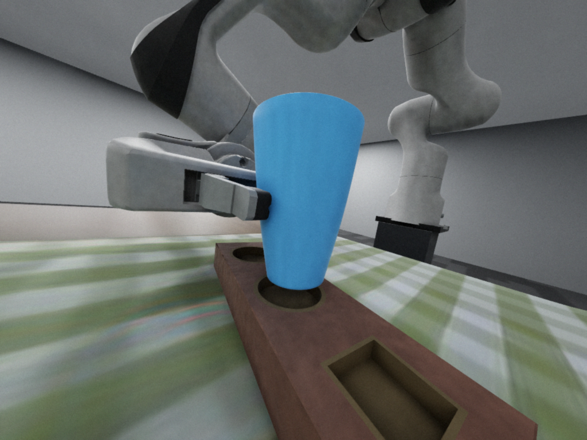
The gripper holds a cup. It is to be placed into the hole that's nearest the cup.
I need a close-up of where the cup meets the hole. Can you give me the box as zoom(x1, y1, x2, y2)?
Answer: zoom(140, 110, 420, 390)
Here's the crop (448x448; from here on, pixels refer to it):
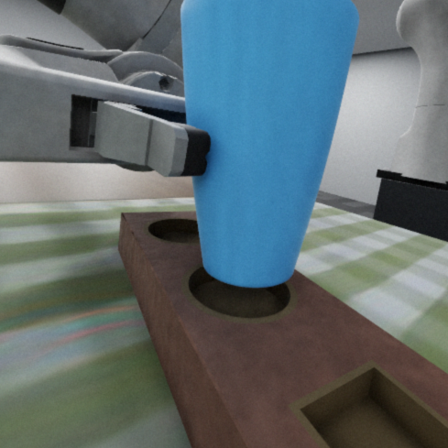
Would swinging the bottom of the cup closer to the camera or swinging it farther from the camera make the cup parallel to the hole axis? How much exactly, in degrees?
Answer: Farther, 2°
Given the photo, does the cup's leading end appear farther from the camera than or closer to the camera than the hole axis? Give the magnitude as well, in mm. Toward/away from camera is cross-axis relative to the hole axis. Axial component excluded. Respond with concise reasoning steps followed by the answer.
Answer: Bottom at (248, 267), hole at (239, 285)
Gap along the axis ≈ 6.7 mm
Pushed straight in, it lands at (246, 280)
Its miss has a component of 5.2 px farther from the camera
Scale that way ≈ 1.08 px/mm
Offset = 5.2 / 1.08 = 4.8 mm
Final answer: Farther, 4.8 mm
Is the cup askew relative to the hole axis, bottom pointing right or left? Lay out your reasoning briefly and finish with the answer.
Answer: Bottom at (248, 267)
50 mm back along its center line: (256, 163)
If it were straight, that would be at (263, 164)
The difference has a component of 7.3 px left
At about 2.19 px/mm, that's 7.3 / 2.19 = 3.3 mm
Its top leans asin(3.3 / 50) = 4° that way, so its bottom points right
Final answer: Right
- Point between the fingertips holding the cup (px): (268, 160)
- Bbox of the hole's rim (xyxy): [188, 261, 290, 318]
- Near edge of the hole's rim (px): (234, 316)
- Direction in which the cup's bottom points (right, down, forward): [-0.08, 0.99, 0.08]
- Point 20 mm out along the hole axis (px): (245, 244)
